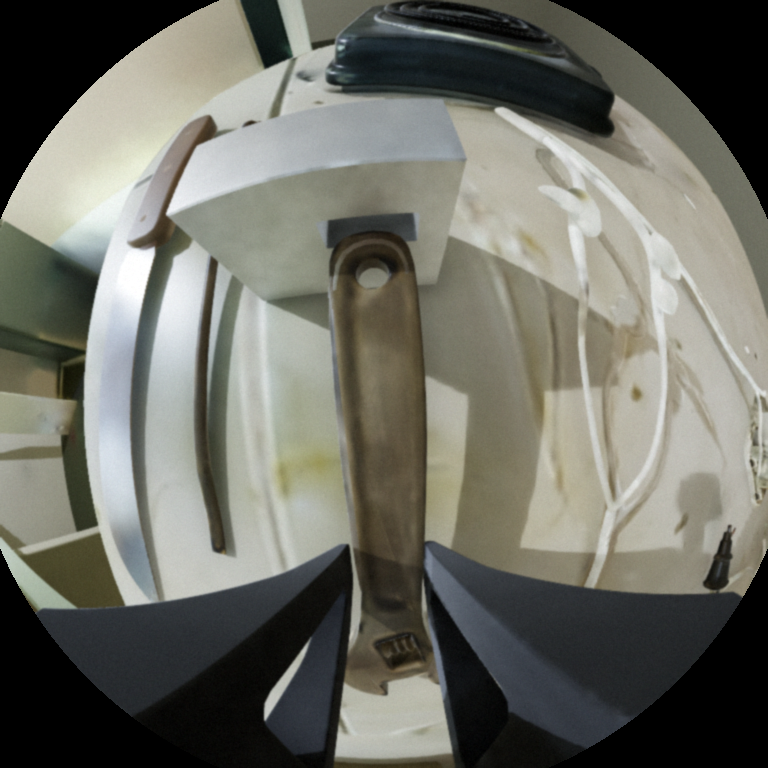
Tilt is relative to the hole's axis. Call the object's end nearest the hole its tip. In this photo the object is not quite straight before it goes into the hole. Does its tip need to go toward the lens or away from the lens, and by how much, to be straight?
Away from the lens, 7.6°
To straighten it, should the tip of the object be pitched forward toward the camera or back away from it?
The tip should be pitched back away from the camera.
